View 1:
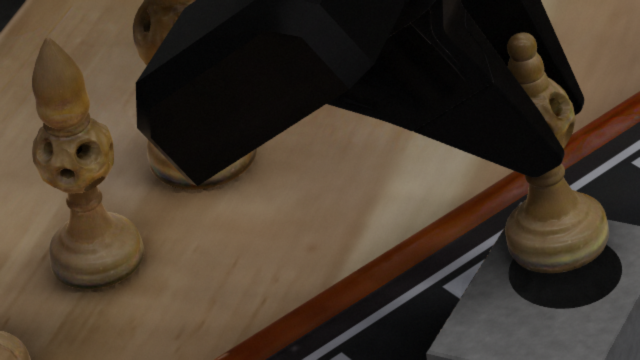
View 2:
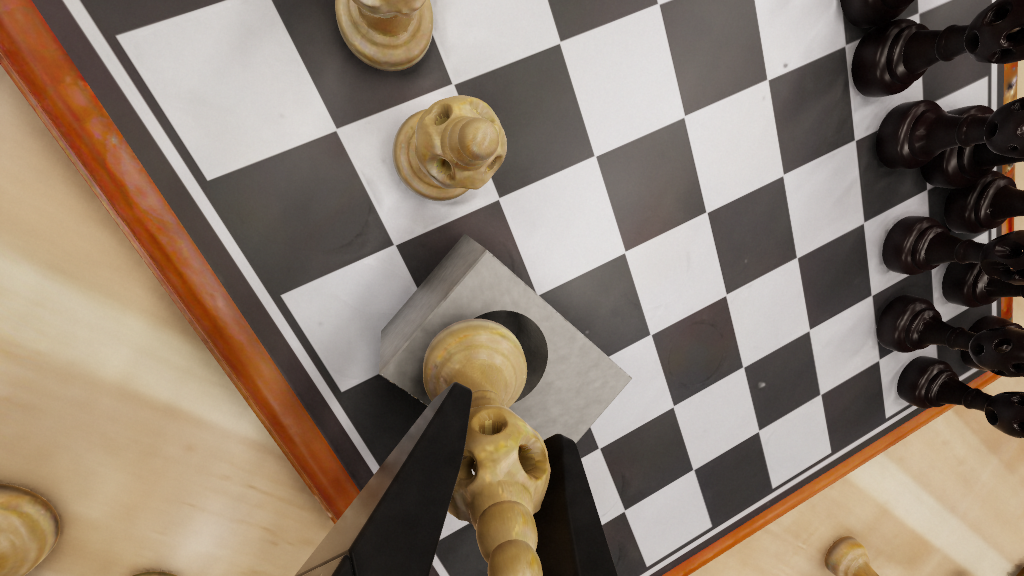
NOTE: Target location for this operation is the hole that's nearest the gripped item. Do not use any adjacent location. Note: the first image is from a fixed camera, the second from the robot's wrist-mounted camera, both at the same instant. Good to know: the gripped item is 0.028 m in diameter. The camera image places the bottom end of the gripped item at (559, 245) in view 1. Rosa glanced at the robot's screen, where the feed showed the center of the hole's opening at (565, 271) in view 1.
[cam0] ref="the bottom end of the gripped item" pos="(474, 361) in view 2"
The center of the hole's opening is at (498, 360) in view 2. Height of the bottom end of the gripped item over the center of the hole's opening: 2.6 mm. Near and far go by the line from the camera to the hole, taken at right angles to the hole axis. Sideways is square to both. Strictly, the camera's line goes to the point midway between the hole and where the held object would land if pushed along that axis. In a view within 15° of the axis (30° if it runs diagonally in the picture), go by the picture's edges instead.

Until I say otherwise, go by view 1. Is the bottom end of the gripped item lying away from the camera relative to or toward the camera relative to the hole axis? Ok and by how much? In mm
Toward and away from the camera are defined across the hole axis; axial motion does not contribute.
away, 8.0 mm
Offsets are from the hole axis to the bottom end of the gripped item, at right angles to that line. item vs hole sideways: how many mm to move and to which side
0.9 mm, right
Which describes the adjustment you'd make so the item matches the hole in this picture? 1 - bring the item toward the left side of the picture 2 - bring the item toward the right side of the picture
2
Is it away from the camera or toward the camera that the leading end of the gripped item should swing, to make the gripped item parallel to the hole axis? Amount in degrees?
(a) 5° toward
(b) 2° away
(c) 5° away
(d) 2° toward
c
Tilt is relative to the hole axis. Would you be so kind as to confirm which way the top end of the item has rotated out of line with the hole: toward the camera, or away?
Away
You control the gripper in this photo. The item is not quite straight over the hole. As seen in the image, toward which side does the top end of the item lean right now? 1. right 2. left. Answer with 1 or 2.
2
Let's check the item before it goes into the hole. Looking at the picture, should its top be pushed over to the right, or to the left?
Right
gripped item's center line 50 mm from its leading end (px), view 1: (529, 91)
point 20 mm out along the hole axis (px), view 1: (560, 214)
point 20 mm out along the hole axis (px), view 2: (517, 392)
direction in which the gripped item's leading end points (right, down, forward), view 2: [-0.15, -0.31, 0.94]
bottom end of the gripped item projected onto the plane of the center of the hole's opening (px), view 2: (472, 358)
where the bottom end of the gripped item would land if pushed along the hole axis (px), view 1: (560, 252)
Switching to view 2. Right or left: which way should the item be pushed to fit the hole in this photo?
It should be pushed to the right.
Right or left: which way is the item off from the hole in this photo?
It's off to the left.
